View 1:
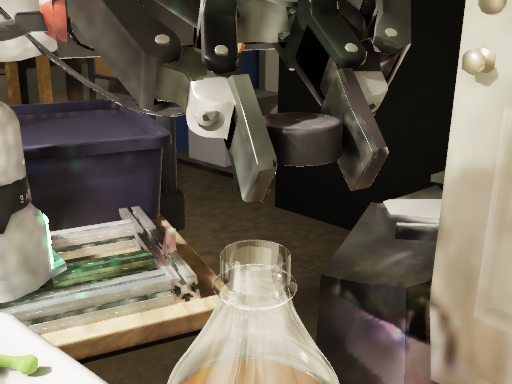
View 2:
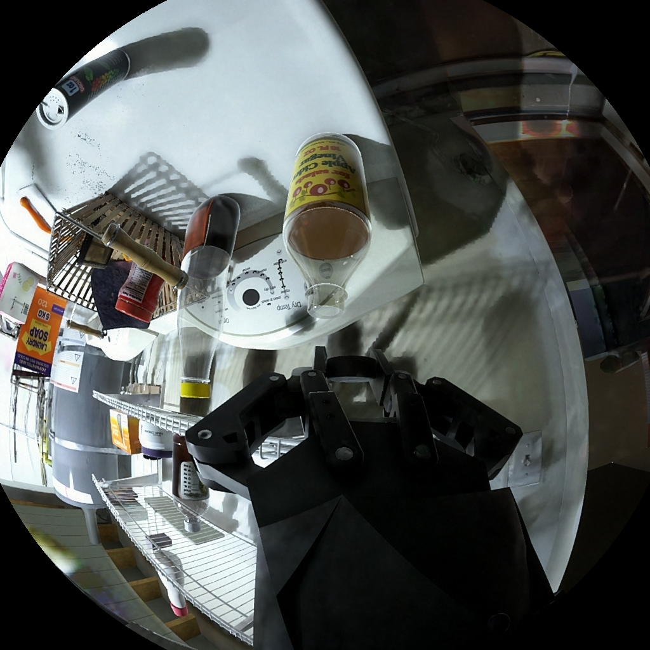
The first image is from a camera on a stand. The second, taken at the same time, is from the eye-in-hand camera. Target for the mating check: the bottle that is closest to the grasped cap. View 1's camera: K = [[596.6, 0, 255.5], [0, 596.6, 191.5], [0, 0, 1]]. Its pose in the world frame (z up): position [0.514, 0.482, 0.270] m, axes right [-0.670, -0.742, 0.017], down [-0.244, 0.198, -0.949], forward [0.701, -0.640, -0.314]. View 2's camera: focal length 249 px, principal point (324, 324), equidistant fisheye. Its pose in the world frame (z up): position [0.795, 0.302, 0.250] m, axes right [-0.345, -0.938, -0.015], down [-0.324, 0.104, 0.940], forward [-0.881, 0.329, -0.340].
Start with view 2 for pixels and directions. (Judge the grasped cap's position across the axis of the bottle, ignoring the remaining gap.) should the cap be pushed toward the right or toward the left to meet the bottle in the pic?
toward the left

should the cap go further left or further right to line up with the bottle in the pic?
further left

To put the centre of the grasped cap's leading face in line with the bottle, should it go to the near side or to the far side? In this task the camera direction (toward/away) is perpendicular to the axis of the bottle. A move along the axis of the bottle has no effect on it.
Far side

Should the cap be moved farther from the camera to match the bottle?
Yes
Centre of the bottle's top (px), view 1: (255, 252)
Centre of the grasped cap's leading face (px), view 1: (297, 153)
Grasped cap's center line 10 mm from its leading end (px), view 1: (297, 125)
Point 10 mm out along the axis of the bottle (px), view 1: (256, 225)
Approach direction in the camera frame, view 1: [-0.02, 0.95, 0.31]
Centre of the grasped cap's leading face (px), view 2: (351, 360)
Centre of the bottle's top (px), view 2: (325, 312)
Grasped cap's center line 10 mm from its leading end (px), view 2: (351, 377)
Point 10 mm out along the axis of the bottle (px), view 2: (325, 327)
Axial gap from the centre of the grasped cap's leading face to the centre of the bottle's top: 32.7 mm
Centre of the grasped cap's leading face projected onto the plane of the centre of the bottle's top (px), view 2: (350, 311)
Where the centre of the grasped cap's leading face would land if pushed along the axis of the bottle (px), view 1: (293, 242)

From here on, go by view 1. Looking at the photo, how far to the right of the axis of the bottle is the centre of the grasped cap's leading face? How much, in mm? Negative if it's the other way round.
+13.1

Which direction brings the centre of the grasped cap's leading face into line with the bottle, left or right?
Left

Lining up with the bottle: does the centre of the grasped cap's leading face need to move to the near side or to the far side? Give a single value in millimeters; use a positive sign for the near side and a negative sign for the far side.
+9.7

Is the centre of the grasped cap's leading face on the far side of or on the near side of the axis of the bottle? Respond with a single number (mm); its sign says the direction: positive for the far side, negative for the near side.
+9.7

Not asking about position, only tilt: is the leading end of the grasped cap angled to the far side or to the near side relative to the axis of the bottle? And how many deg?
Far side, 1°
